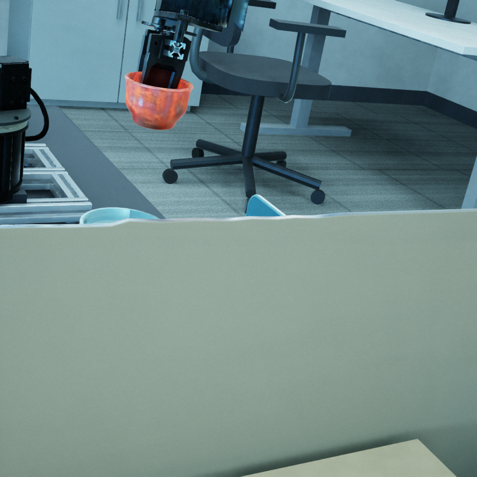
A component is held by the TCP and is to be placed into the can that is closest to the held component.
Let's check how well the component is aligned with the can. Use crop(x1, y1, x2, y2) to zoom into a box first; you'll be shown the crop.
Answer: crop(40, 20, 290, 270)
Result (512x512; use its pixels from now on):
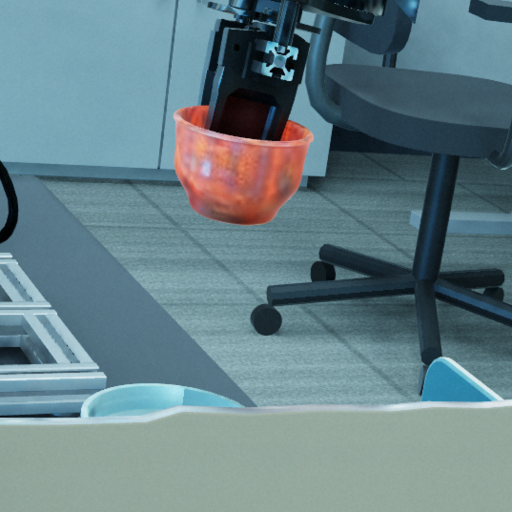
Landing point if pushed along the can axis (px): (205, 415)
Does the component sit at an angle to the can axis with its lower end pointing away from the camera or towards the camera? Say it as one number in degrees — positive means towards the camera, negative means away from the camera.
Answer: -0.3
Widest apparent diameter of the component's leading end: 84 px
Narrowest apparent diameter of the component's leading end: 22 px
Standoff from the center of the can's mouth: 75 mm
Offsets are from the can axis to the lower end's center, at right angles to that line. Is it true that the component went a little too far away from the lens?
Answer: Yes
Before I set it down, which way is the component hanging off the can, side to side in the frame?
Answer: Right
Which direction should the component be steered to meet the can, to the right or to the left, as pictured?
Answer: It should be steered to the left.
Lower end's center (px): (231, 214)
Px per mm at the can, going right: 2.8
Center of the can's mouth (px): (172, 417)
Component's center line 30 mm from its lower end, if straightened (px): (242, 128)
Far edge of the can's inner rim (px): (177, 386)
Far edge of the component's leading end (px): (232, 203)
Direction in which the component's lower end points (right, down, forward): [-0.18, 0.91, 0.38]
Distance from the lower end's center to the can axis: 13 mm
